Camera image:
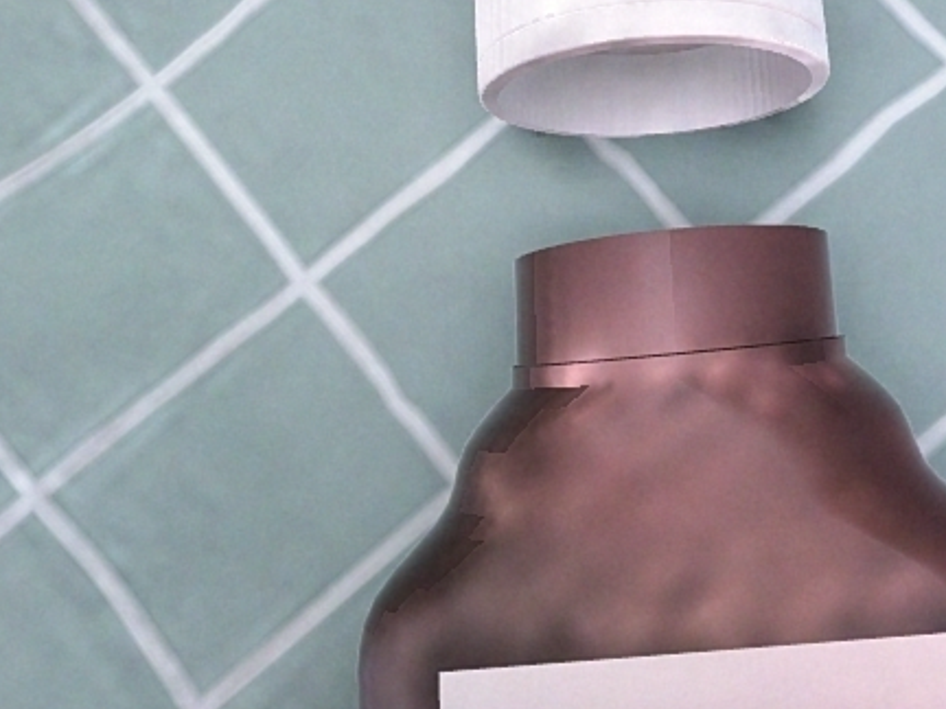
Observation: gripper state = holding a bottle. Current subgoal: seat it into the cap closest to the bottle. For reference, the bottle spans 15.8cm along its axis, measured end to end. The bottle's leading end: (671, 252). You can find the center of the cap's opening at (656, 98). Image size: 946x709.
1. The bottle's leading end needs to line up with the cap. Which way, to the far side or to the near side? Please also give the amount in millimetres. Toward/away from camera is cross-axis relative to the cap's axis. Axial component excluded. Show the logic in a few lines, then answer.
Leading end at (671, 252), cap at (656, 98)
Gap along the axis ≈ 18.5 mm
Pushed straight in, it lands at (659, 98)
Its miss has a component of 0.2 px to the far side
Scale that way ≈ 2.28 px/mm
Offset = 0.2 / 2.28 = 0.1 mm
So: near side, 0.1 mm
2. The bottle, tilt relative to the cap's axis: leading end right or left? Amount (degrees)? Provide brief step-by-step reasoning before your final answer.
Leading end at (671, 252)
30 mm back along its center line: (694, 521)
If it were straight, that would be at (691, 515)
The difference has a component of 2.3 px right
At about 8.95 px/mm, that's 2.3 / 8.95 = 0.3 mm
Its tail end leans asin(0.3 / 30) = 1° that way, so its leading end points left
So: left, 1°
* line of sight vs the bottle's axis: 83°
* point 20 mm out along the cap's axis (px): (669, 265)
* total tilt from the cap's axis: 5°
